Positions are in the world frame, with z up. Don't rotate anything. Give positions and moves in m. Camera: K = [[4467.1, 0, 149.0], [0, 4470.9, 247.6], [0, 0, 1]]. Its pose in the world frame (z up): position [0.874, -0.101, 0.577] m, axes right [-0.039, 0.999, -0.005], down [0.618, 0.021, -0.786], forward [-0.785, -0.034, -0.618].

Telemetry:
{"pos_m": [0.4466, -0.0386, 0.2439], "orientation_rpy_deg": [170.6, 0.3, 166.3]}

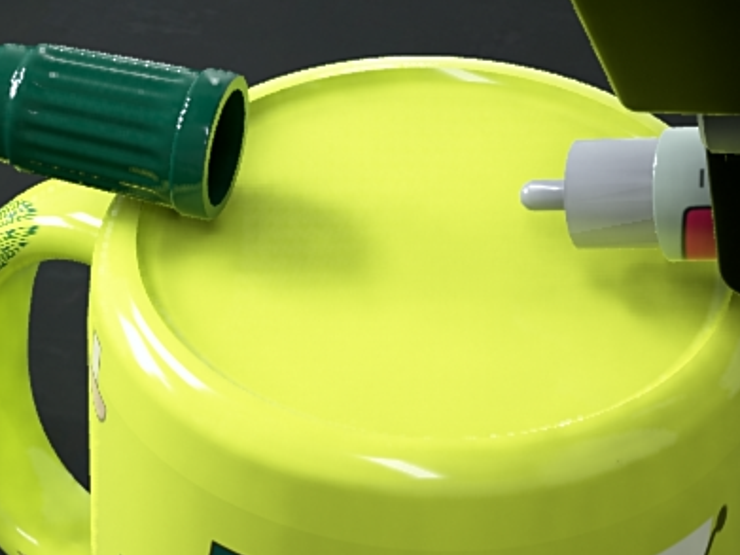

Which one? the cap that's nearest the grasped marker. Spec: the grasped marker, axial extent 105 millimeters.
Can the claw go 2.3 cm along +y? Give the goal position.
[0.4466, -0.0156, 0.2439]
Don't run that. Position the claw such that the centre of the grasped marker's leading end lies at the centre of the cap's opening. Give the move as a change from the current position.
[-0.0066, -0.0363, 0.0017]
